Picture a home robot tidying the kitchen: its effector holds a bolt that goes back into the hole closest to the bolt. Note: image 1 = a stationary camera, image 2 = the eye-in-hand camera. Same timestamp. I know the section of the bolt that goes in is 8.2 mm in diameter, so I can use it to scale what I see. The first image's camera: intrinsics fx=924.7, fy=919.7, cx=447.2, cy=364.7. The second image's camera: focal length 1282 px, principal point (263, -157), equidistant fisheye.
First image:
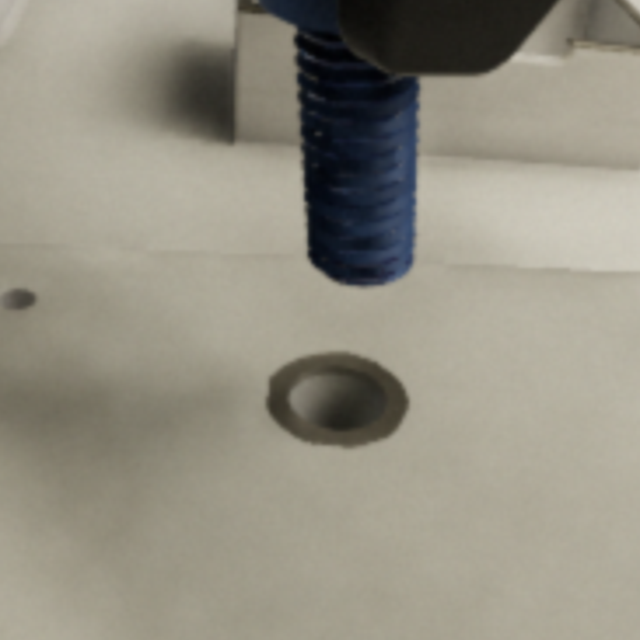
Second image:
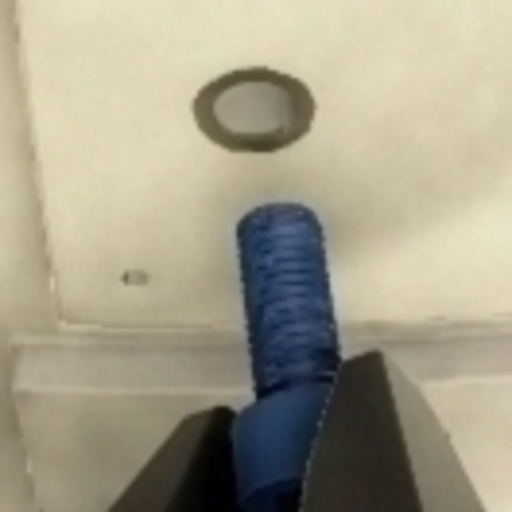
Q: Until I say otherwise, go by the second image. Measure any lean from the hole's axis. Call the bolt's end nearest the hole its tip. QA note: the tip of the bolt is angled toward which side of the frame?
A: Left

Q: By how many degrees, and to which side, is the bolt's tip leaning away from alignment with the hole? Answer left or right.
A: 3 degrees, left

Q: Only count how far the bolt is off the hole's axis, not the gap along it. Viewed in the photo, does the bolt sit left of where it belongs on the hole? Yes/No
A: No

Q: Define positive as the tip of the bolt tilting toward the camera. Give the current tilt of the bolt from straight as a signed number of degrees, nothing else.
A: 7

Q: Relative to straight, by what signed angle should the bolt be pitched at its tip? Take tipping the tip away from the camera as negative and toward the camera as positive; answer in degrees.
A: -7°
